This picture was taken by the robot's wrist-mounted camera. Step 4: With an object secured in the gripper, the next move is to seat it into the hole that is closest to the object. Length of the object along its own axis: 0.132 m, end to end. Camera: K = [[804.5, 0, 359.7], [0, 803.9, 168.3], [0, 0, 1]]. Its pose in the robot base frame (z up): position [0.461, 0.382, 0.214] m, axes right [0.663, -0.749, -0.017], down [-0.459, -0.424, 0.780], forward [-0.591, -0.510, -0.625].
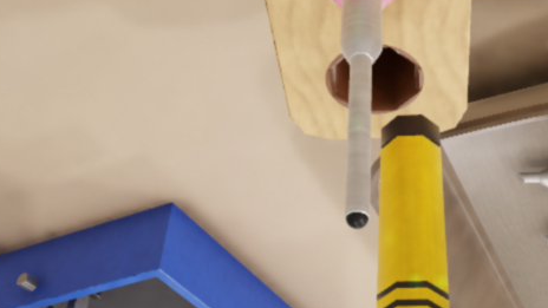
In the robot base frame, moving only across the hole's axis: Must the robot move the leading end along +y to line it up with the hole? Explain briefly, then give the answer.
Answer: Move right ≈ -8.4 mm, along [0.69, -0.72, 0.00]
Move to the far side ≈ 4.0 mm, along [-0.72, -0.69, 0.00]
y: -8.4 × -0.72 + 4.0 × -0.69 = 3.3 mm
Answer: Yes
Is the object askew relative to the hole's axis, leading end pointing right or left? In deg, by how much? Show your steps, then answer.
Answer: Leading end at (410, 134)
30 mm back along its center line: (412, 232)
If it were straight, that would be at (414, 245)
The difference has a component of 2.2 px left
At about 4.98 px/mm, that's 2.2 / 4.98 = 0.4 mm
Its rear end leans asin(0.4 / 30) = 1° that way, so its leading end points right
Answer: Right, 1°
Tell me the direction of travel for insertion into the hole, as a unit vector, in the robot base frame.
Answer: [0.00, 0.00, -1.00]
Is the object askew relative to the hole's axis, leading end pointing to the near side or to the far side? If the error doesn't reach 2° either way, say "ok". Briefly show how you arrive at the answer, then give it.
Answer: If it were straight, the object would be seen about 49° from end-on
It's seen about 41° from end-on
Its rear end leans 49 - 41 = 8° to the near side, so its leading end points to the far side
Answer: Far side
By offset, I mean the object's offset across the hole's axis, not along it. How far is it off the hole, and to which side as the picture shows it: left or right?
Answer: 8.4 mm to the right
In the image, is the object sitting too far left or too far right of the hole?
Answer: Right
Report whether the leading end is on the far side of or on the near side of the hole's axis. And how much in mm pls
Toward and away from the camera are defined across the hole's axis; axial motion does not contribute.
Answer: Near side, 4.0 mm
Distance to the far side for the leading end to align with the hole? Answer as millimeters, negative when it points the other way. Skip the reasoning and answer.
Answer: 4.0
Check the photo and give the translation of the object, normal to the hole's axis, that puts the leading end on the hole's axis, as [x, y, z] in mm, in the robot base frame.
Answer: [-8.6, 3.3, 0.0]
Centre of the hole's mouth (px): (374, 80)
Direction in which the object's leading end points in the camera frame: [0.04, -0.69, 0.73]
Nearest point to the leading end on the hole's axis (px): (374, 145)
